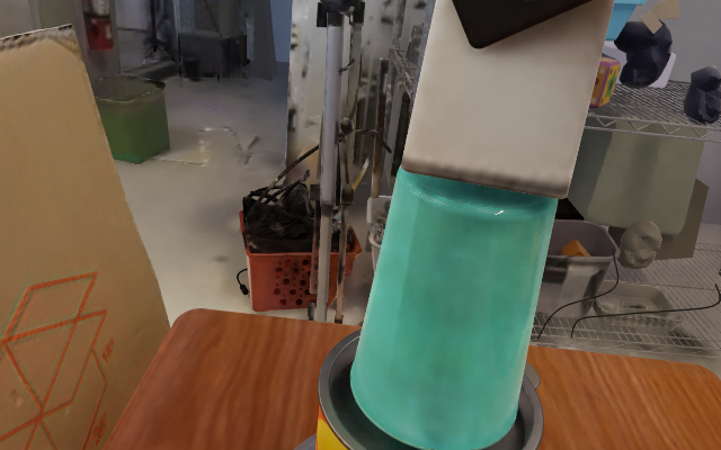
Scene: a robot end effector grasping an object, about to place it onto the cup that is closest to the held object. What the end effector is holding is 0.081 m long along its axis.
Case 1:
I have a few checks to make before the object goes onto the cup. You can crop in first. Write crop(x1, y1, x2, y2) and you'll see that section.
crop(280, 0, 600, 320)
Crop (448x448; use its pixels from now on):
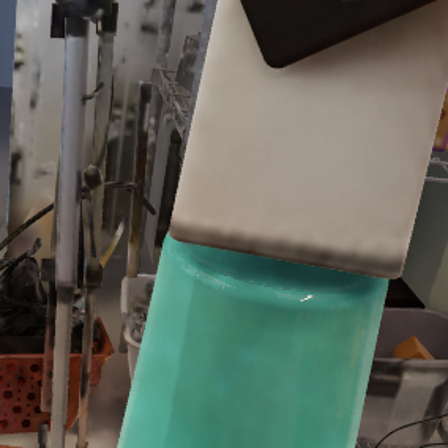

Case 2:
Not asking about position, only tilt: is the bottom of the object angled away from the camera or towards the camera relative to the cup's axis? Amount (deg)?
1° away

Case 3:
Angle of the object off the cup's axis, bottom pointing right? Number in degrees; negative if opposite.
-1

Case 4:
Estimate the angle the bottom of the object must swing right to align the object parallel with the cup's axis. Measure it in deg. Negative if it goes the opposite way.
+1

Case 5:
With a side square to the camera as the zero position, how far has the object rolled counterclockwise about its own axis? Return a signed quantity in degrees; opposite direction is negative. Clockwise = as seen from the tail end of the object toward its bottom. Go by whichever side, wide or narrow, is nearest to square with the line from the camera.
+4
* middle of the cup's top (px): (276, 247)
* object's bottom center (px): (282, 221)
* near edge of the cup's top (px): (266, 291)
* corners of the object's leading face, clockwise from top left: (191, 173), (378, 204), (401, 283), (166, 241)
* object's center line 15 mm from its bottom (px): (302, 133)
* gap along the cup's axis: 5 mm
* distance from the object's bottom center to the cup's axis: 0 mm
